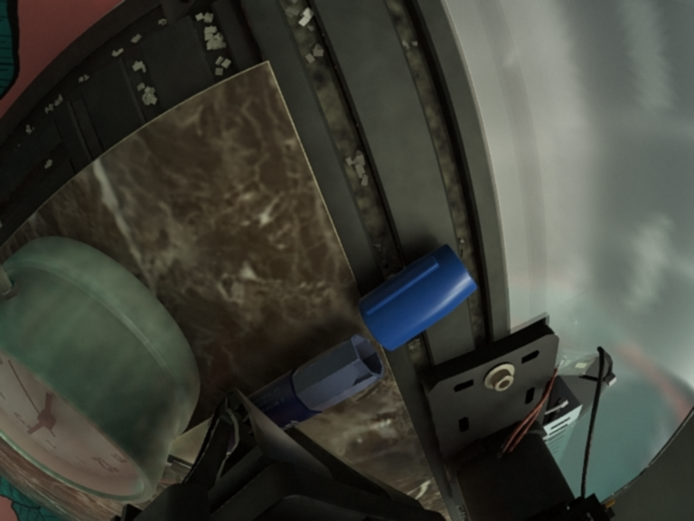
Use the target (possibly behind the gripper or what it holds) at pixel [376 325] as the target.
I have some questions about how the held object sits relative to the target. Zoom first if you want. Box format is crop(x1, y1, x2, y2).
crop(230, 230, 450, 450)
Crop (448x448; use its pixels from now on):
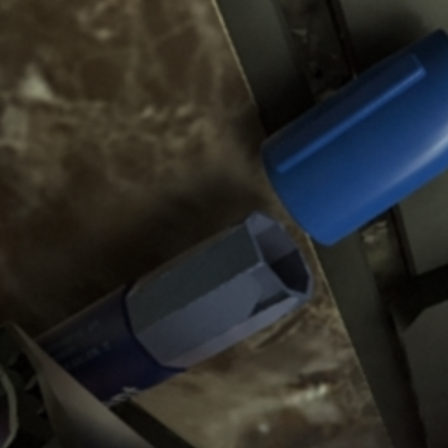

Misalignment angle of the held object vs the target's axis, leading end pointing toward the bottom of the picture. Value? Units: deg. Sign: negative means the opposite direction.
0

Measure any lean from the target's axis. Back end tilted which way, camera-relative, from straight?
Away from the camera.
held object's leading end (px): (281, 253)
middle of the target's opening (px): (297, 193)
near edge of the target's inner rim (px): (281, 201)
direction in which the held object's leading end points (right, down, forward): [0.77, -0.58, -0.26]
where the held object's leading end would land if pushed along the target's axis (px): (317, 231)
